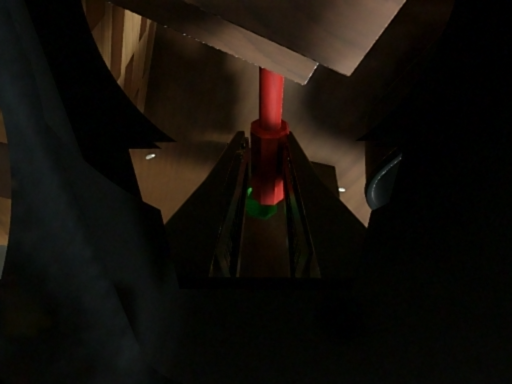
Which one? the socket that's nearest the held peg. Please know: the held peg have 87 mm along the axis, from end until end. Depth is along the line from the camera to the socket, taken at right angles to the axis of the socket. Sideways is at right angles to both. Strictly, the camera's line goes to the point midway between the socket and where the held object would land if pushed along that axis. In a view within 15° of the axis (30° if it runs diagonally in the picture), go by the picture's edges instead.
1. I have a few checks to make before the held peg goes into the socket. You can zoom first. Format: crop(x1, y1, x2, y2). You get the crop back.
crop(200, 60, 370, 230)
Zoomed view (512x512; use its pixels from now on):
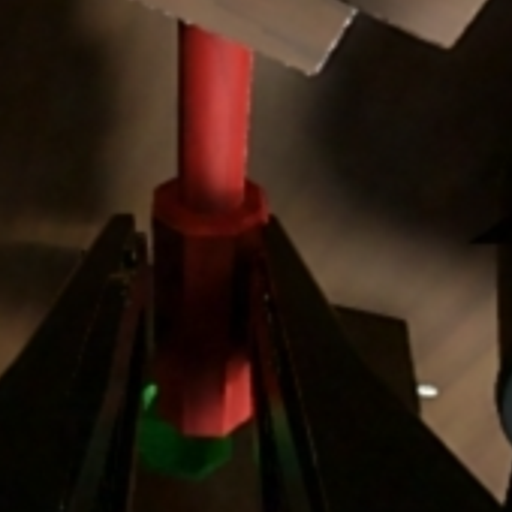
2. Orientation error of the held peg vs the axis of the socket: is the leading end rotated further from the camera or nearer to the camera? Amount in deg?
2.3 degrees nearer
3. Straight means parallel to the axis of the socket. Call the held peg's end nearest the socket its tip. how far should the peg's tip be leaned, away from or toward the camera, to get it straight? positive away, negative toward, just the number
+2.3°
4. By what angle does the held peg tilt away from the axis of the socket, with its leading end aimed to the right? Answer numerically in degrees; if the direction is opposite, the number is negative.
+16.7
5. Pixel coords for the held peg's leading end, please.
(202, 404)
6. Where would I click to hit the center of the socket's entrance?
(175, 426)
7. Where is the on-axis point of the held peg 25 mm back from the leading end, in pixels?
(207, 269)
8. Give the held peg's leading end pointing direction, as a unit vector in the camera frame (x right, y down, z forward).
[0.00, 0.71, 0.71]
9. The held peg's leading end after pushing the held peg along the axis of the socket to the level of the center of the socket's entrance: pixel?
(189, 430)
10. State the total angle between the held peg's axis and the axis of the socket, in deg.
16.9
